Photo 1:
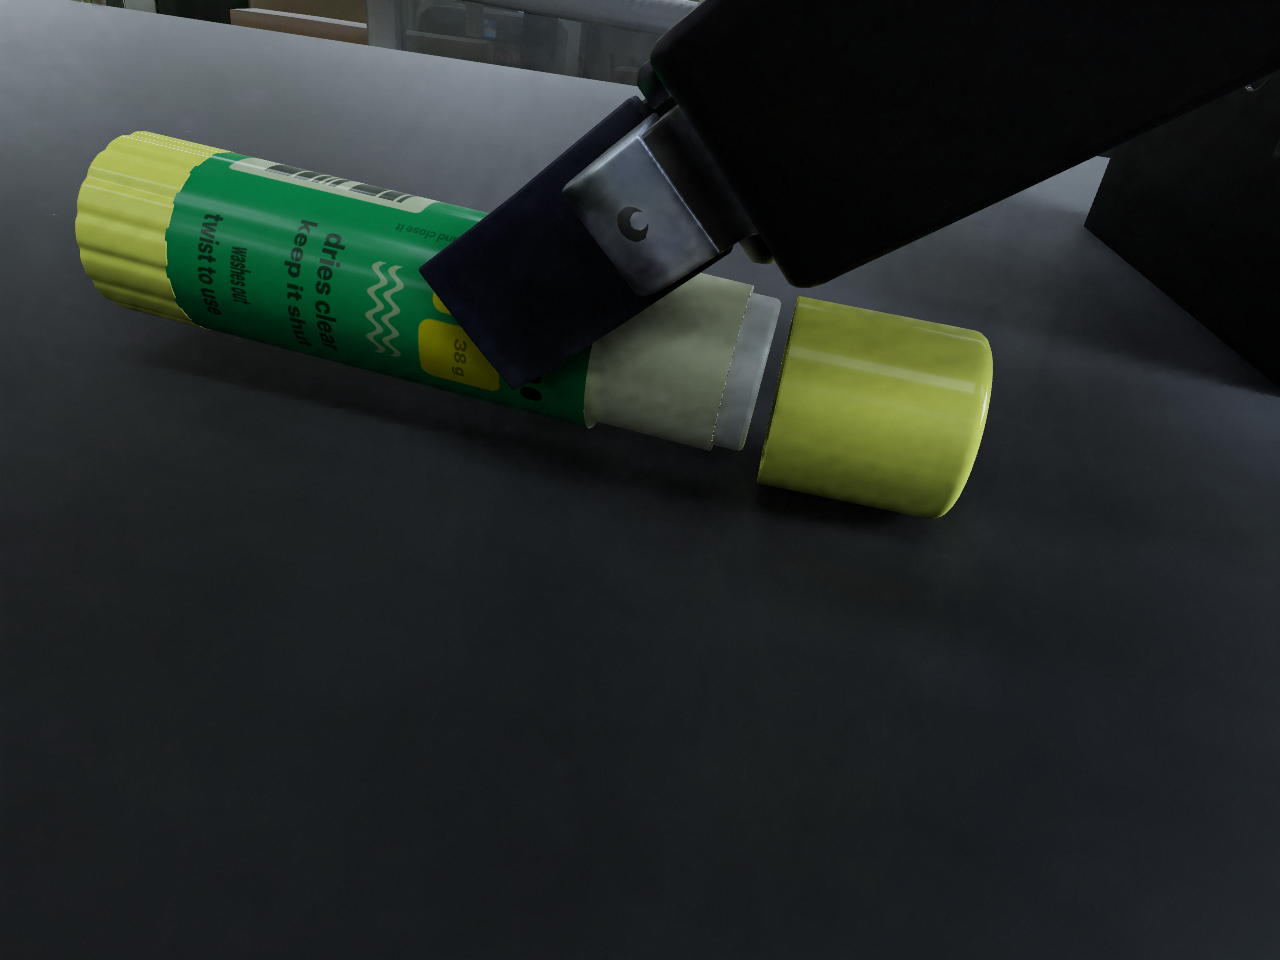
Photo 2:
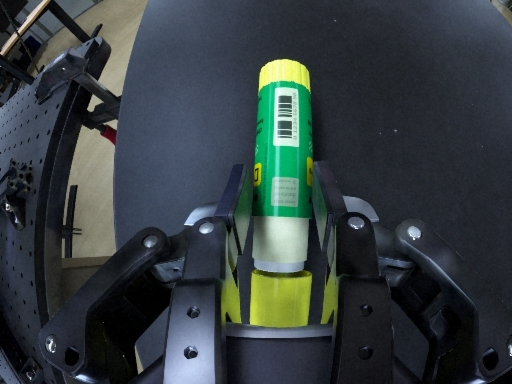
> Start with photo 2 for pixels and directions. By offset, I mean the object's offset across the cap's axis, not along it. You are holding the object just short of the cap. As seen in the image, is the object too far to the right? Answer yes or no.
No

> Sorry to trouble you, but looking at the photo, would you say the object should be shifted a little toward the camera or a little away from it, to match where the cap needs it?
away

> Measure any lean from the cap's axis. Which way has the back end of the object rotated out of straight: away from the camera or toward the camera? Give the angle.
Toward the camera, 3°
